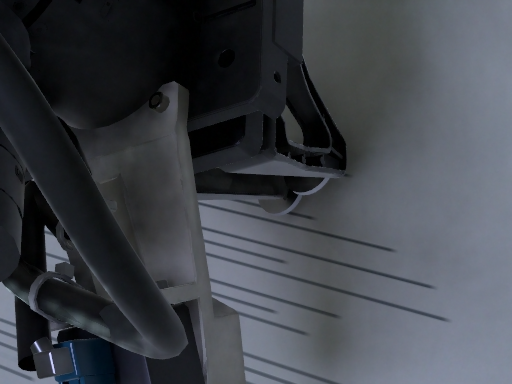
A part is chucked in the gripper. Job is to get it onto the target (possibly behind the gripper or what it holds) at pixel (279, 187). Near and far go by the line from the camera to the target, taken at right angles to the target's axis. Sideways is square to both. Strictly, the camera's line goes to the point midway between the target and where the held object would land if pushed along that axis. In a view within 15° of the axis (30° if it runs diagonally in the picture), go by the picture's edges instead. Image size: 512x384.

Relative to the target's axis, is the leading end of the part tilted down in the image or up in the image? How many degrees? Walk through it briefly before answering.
Leading end at [311, 170]
10 mm back along its center line: [296, 158]
If it were straight, that would be at [294, 161]
The difference has a component of 3.1 px up in the image
At about 2.91 px/mm, that's 3.1 / 2.91 = 1.1 mm
Its tail end leans asin(1.1 / 10) = 6° that way, so its leading end points down in the image
Final answer: 6° down
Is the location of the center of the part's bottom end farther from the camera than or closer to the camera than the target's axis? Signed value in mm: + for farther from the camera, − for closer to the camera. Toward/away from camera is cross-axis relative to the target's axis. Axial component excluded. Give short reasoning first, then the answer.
Leading end at [311, 170], target at [279, 187]
Gap along the axis ≈ 0.9 mm
Pushed straight on, it lands at [313, 170]
Its miss has a component of 23.6 px closer to the camera
Scale that way ≈ 2.11 px/mm
Offset = 23.6 / 2.11 = 11.2 mm
Final answer: -11.2
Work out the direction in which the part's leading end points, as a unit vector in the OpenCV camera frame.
[0.57, 0.39, 0.72]
